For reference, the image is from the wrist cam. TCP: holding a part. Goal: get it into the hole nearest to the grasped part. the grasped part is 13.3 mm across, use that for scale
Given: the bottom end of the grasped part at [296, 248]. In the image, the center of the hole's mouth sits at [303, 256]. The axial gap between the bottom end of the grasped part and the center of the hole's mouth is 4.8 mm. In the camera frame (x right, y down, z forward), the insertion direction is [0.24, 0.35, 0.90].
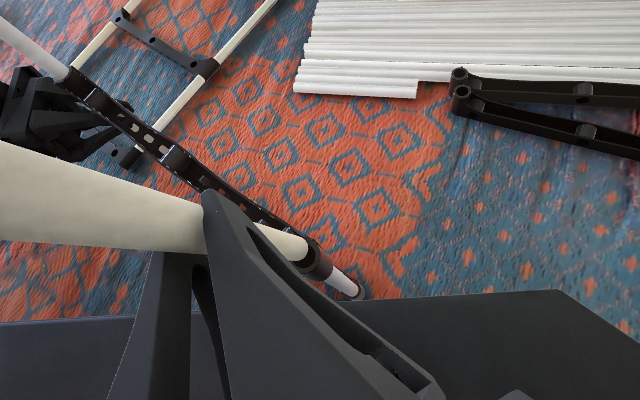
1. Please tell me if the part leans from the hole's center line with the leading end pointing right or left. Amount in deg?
Left, 1°

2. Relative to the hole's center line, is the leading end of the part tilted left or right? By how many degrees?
Left, 1°
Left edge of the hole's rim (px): [292, 256]
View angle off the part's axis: 17°
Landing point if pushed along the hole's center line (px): [298, 250]

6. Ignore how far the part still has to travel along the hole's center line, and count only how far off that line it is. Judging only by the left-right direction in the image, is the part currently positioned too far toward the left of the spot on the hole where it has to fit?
Yes
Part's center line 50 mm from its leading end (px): [261, 241]

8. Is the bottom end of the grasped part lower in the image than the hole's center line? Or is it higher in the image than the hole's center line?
Higher
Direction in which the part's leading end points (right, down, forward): [0.22, 0.19, 0.96]

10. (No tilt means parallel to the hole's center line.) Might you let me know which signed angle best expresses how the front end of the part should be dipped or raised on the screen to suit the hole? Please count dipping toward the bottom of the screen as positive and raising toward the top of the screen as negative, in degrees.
+10°
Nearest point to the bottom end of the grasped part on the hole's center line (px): [301, 254]
